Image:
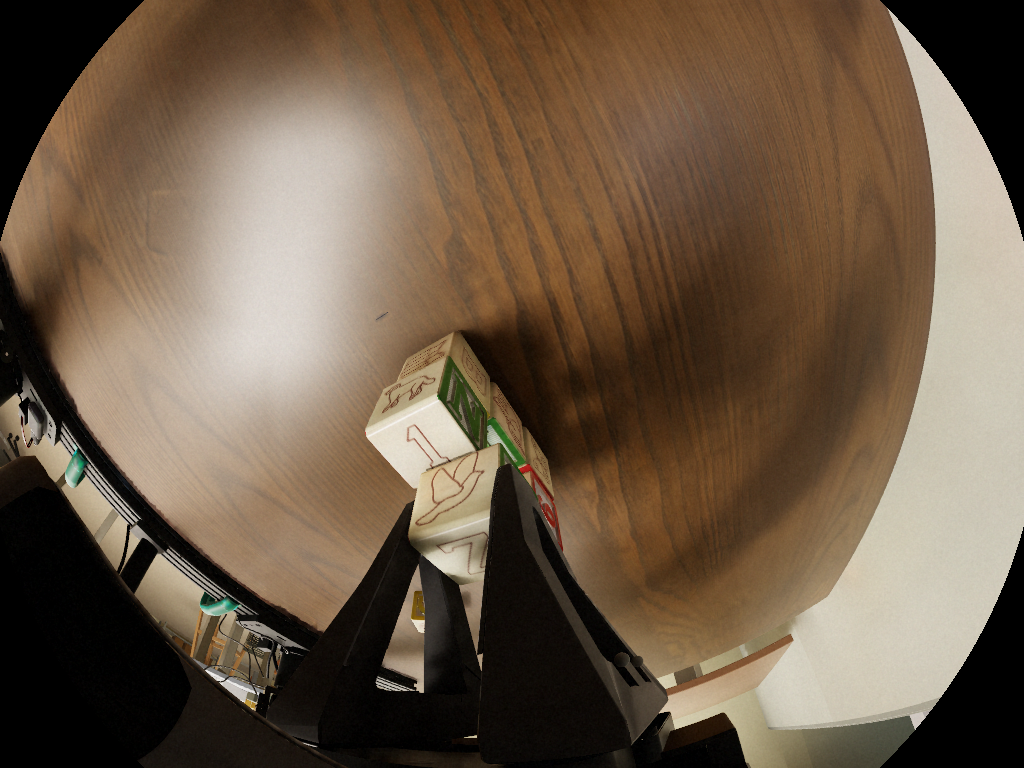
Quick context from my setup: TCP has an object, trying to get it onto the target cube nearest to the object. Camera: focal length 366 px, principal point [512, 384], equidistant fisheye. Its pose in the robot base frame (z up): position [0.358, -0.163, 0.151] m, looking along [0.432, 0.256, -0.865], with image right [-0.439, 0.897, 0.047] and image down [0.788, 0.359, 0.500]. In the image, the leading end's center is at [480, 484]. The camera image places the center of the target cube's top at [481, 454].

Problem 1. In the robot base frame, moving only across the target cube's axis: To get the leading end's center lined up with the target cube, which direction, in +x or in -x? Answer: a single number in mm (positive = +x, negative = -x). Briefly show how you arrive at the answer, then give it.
Move right ≈ 0.0 mm, along [-0.37, 0.93, 0.00]
Move away from the camera ≈ 13.8 mm, along [0.93, 0.37, 0.00]
x: 0.0 × -0.37 + 13.8 × 0.93 = 12.8 mm
Answer: +12.8

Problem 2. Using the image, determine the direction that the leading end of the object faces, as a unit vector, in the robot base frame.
[0.00, 0.01, -1.00]

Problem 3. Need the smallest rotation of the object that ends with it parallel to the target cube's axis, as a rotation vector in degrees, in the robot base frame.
[-1, 0, 0]

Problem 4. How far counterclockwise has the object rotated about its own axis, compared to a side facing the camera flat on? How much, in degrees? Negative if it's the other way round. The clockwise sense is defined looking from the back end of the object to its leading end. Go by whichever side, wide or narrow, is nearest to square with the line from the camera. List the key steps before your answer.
Across its leading end, its midline runs from [444, 497] to [520, 469]
Square to the camera, that would run from [437, 481] to [524, 485]
So it's rolled about 31° counterclockwise
Answer: +31

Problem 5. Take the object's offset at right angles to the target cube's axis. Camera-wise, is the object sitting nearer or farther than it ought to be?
nearer

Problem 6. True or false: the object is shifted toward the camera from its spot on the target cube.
True

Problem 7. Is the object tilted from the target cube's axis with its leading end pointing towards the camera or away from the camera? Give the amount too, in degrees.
0°

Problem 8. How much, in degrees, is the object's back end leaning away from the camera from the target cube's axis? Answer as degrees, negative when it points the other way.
0

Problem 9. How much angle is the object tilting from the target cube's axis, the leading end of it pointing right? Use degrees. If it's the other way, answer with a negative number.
+1
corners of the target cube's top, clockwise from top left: [433, 445], [494, 416], [528, 463], [470, 487]
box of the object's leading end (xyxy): [421, 439, 537, 520]
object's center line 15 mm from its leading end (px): [479, 517]
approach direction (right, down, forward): [-0.05, -0.50, 0.86]
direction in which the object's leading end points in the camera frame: [-0.04, -0.50, 0.87]
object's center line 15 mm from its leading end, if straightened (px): [480, 517]
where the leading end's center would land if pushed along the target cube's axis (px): [482, 429]
